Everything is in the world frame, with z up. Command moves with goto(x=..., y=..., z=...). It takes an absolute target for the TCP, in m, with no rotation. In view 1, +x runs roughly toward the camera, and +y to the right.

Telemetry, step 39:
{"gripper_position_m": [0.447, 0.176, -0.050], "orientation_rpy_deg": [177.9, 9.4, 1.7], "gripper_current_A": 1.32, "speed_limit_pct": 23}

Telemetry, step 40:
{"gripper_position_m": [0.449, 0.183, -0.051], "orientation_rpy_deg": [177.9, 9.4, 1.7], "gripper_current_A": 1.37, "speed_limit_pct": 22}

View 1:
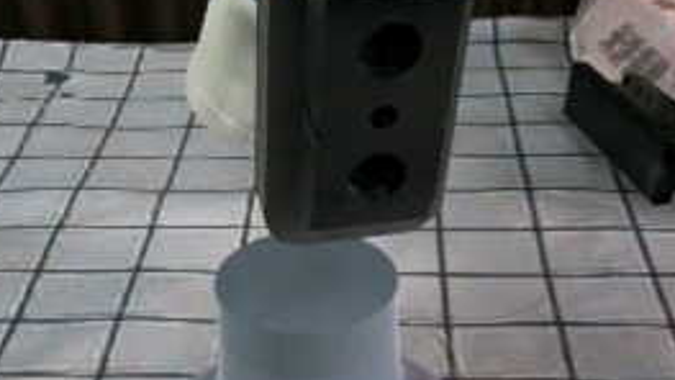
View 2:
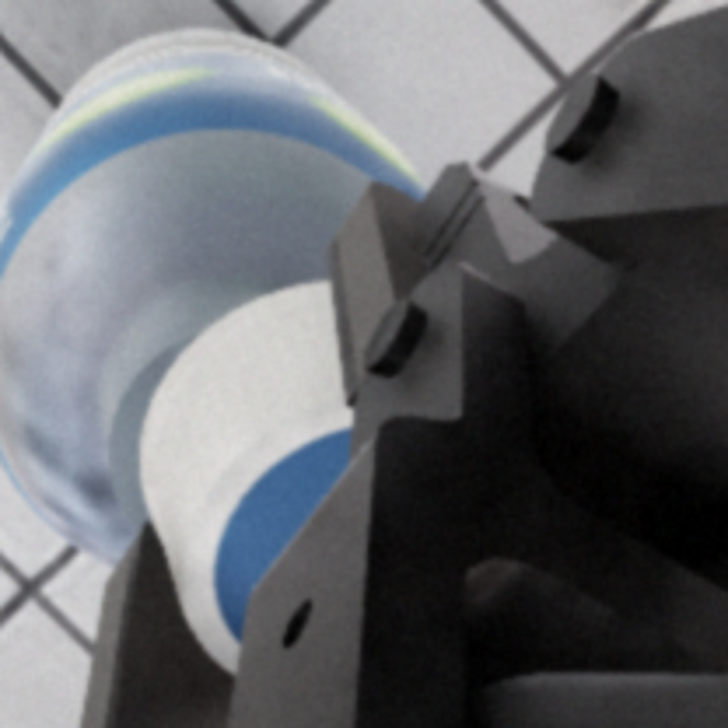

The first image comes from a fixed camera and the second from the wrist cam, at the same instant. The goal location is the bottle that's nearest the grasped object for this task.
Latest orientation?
[177.9, 9.4, 1.7]
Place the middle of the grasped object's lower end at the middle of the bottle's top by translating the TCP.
goto(x=0.458, y=0.182, z=-0.072)
